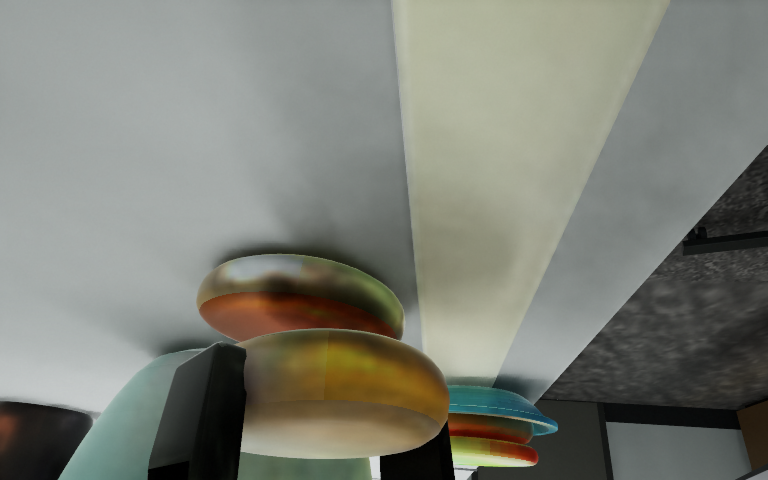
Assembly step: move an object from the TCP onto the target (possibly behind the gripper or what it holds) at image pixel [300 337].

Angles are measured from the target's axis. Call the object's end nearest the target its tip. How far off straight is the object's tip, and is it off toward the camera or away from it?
5.6°, away from the camera

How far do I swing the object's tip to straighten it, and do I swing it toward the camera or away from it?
5.6°, toward the camera

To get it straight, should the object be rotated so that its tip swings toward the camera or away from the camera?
Toward the camera

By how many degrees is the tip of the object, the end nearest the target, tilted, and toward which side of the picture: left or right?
5.0° to the left

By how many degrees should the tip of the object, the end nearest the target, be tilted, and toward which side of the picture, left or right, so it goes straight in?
5.0° to the right

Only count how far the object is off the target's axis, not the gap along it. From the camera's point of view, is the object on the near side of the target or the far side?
The near side.

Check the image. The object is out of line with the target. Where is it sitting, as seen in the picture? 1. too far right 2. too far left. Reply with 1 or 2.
1
